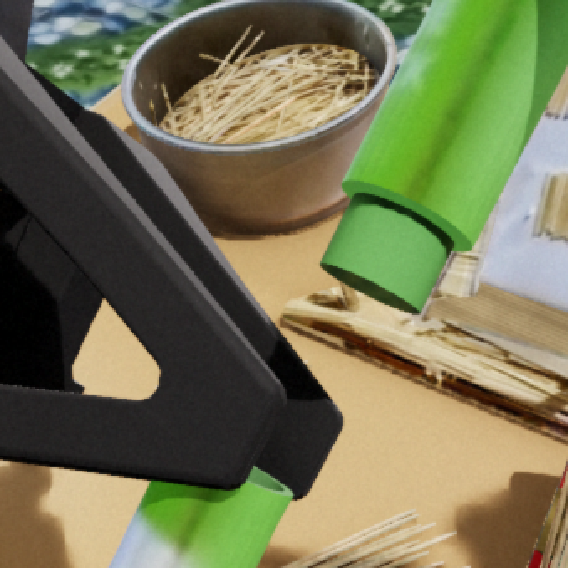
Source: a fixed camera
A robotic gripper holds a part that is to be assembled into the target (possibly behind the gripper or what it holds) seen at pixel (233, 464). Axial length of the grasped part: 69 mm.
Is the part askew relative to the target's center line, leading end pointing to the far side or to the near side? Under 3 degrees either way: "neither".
neither
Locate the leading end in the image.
(369, 289)
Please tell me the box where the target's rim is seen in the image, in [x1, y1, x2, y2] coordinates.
[181, 438, 284, 491]
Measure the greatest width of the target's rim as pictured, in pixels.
115
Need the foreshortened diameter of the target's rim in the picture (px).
15
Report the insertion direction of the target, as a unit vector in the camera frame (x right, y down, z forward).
[-0.45, 0.89, 0.13]
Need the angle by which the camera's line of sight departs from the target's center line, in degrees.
83
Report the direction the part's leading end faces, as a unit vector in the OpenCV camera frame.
[-0.45, 0.89, 0.12]
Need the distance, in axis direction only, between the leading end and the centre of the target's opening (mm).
29.3
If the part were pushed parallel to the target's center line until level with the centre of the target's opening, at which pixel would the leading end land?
(269, 487)
